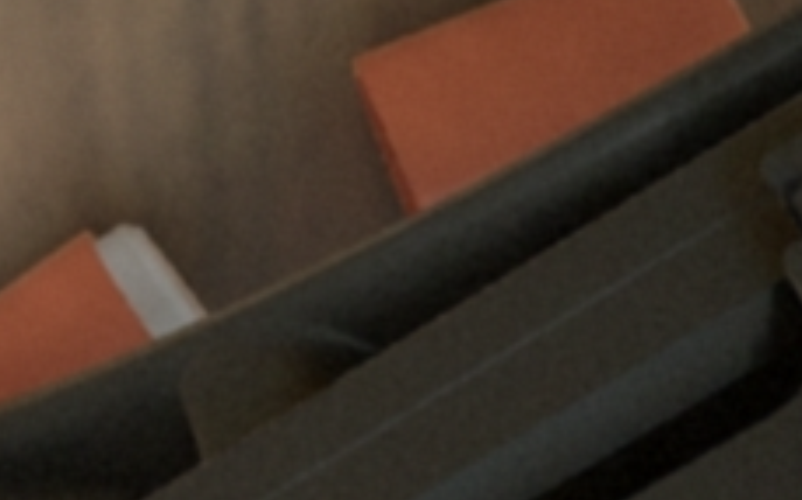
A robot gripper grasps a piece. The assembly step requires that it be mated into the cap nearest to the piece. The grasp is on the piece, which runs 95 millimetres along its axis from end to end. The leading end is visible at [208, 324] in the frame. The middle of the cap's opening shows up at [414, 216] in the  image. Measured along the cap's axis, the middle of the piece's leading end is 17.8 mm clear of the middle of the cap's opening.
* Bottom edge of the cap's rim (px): [472, 360]
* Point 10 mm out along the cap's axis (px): [291, 264]
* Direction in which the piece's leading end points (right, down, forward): [0.81, -0.58, -0.11]
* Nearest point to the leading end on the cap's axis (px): [198, 300]
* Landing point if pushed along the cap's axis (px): [423, 240]
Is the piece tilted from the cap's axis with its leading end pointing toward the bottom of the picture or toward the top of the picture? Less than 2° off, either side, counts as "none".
Up
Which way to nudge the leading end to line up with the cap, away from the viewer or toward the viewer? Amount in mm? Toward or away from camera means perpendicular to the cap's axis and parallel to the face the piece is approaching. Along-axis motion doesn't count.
Can't tell exactly from this view: somewhere between 10.0 mm toward and 16.0 mm away. A closer look or another angle would help.
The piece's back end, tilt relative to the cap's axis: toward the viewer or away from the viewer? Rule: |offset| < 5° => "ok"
ok
